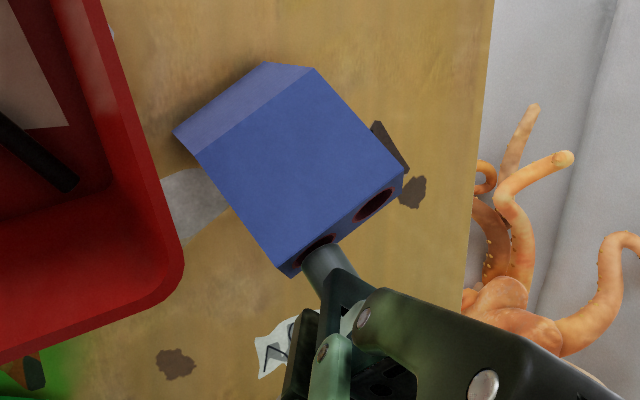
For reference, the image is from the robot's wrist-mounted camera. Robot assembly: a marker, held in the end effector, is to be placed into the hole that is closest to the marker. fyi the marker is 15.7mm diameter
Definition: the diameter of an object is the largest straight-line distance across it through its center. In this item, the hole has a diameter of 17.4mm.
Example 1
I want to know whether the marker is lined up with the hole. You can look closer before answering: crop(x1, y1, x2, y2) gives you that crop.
crop(250, 200, 350, 300)
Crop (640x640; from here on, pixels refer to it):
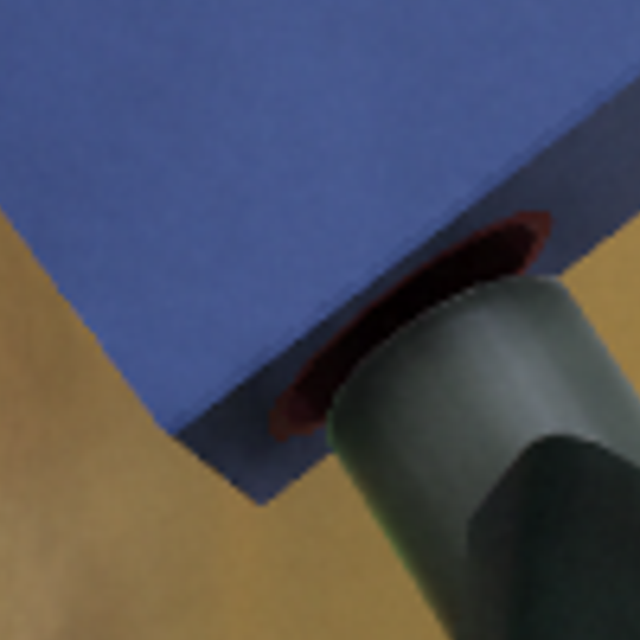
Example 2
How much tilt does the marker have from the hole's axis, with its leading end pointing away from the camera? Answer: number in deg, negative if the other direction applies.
+5
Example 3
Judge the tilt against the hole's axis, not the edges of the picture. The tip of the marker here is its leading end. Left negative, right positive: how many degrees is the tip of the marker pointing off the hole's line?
5°
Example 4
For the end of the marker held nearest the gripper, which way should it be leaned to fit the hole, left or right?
right
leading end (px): [436, 346]
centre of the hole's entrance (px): [411, 326]
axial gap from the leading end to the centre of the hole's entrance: 1.8 mm
